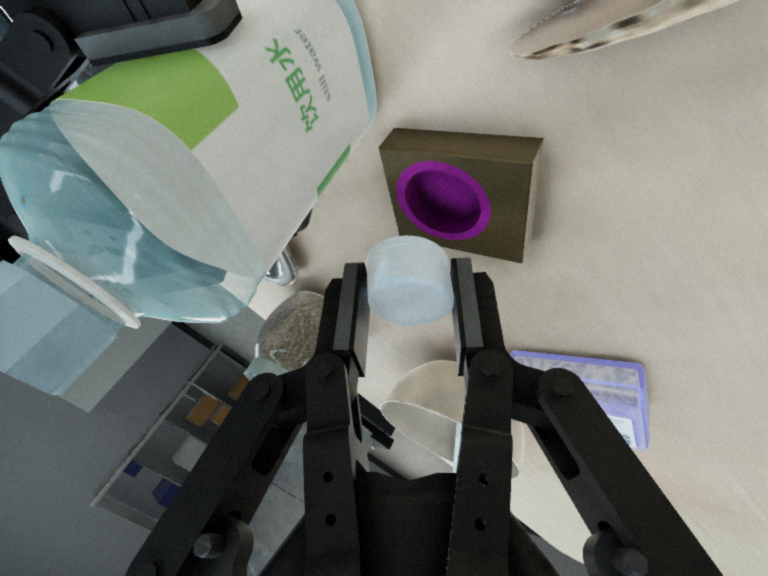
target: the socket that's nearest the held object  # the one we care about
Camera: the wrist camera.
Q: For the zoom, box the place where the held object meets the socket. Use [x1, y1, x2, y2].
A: [290, 130, 520, 360]
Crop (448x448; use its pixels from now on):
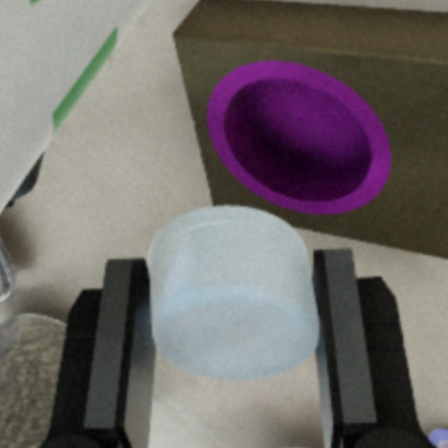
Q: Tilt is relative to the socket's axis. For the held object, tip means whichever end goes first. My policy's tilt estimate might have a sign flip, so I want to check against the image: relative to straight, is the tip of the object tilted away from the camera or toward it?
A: The tip is tilted away from the camera.
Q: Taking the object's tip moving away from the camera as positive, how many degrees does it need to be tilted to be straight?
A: -10°
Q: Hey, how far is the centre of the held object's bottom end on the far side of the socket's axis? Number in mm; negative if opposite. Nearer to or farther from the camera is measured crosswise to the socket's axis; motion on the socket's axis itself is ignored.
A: -0.5
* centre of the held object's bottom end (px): (227, 259)
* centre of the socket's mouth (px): (294, 144)
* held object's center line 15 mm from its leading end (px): (227, 320)
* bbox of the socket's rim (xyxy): [223, 78, 371, 201]
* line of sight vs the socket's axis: 46°
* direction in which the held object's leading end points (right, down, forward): [0.04, -0.81, 0.59]
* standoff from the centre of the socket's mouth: 37.0 mm
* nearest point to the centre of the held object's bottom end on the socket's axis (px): (226, 260)
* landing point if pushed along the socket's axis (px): (296, 143)
